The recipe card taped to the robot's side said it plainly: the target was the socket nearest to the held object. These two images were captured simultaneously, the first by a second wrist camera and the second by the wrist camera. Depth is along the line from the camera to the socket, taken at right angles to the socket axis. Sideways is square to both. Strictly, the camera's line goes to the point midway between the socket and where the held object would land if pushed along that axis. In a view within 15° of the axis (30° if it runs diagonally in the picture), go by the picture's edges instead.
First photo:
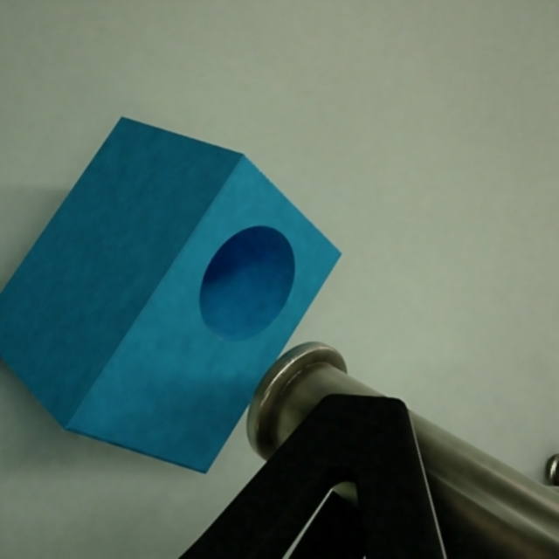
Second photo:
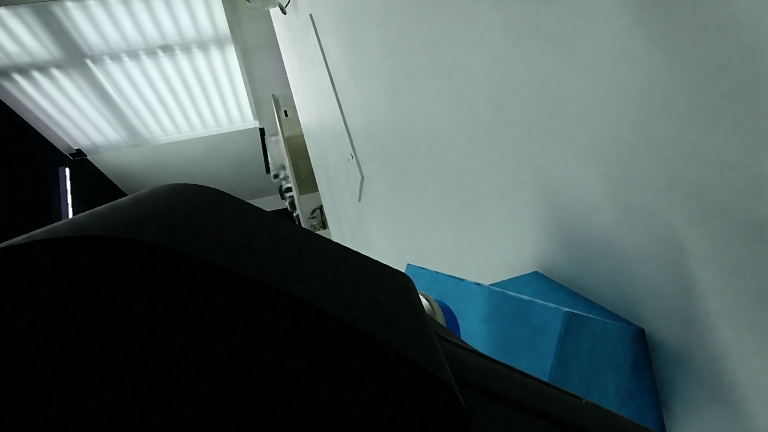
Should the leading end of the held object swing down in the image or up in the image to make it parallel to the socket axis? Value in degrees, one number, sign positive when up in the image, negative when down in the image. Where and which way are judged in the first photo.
+0.8
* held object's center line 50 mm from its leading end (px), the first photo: (525, 550)
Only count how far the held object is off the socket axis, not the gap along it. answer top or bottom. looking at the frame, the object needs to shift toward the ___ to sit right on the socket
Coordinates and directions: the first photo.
top
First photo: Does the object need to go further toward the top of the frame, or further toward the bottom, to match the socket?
Further toward the top
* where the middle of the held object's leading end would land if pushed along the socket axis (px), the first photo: (222, 351)
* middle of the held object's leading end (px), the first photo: (294, 399)
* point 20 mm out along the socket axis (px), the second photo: (384, 334)
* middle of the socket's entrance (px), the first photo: (250, 285)
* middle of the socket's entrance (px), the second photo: (428, 339)
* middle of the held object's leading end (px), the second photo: (412, 338)
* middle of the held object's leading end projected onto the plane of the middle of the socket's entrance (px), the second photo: (467, 345)
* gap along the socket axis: 24.3 mm
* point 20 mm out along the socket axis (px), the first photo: (311, 317)
